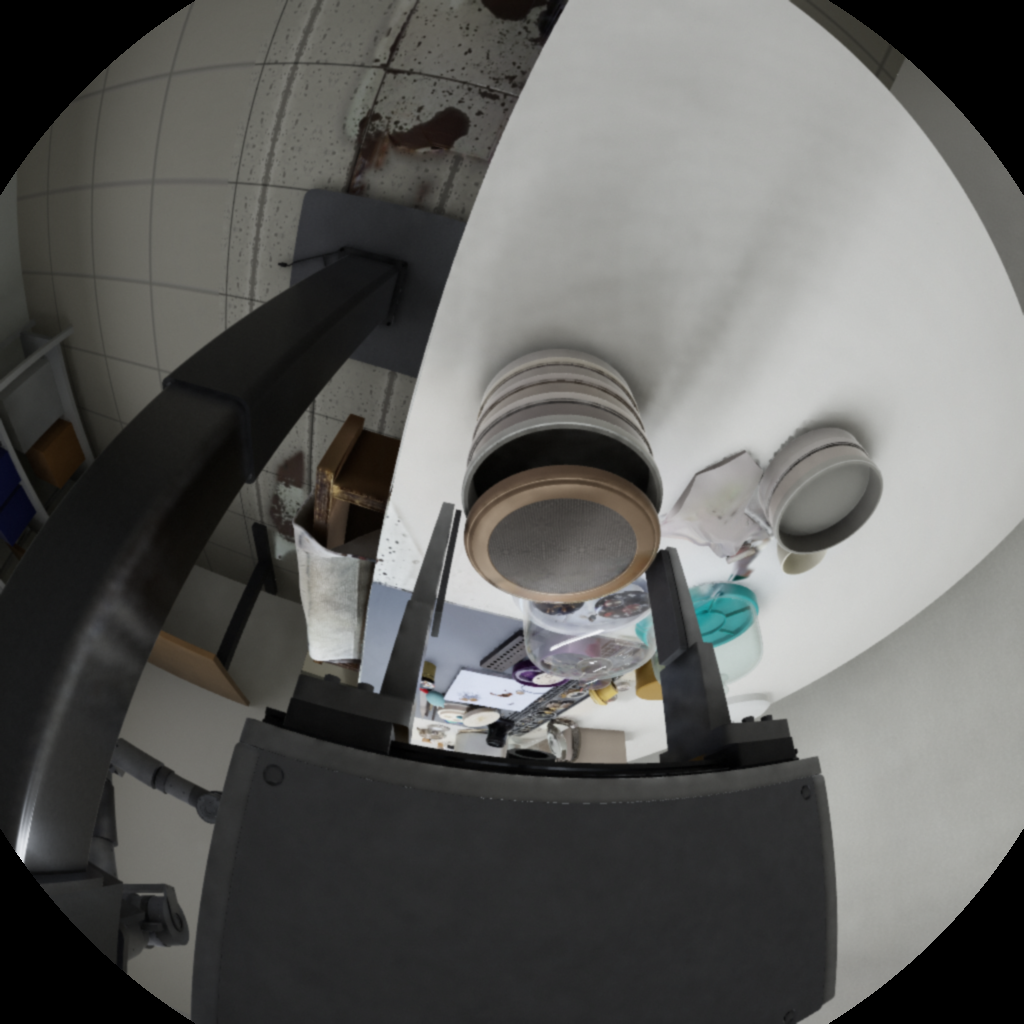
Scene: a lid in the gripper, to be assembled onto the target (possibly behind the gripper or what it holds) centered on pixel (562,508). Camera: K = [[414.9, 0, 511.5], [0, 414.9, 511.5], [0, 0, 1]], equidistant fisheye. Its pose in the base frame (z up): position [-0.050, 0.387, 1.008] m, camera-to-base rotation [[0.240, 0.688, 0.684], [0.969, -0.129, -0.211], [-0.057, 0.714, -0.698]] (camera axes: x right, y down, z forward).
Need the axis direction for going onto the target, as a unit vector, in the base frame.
[0.00, 0.00, -1.00]
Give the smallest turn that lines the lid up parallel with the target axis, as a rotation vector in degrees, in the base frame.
[0, 0, 0]
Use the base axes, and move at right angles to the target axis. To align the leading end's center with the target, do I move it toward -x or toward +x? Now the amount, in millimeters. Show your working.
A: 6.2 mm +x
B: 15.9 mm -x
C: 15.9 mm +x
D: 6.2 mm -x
Move to the right ≈ 0.6 mm, along [0.13, 0.99, 0.00]
Move further from the camera ≈ -16.1 mm, along [0.99, -0.13, 0.00]
x: 0.6 × 0.13 + -16.1 × 0.99 = -15.9 mm
Answer: B
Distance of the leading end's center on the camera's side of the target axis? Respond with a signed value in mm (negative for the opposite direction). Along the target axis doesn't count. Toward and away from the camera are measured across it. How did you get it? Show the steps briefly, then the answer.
Leading end at (562, 541), target at (562, 508)
Gap along the axis ≈ 0.9 mm
Pushed straight on, it lands at (562, 539)
Its miss has a component of 31.2 px further from the camera
Scale that way ≈ 1.94 px/mm
Offset = 31.2 / 1.94 = 16.1 mm
Answer: -16.1
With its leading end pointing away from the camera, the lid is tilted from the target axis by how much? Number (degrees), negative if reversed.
0
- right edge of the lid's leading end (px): (658, 537)
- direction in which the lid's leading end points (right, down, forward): [0.05, -0.71, 0.70]
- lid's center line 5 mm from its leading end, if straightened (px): (562, 552)
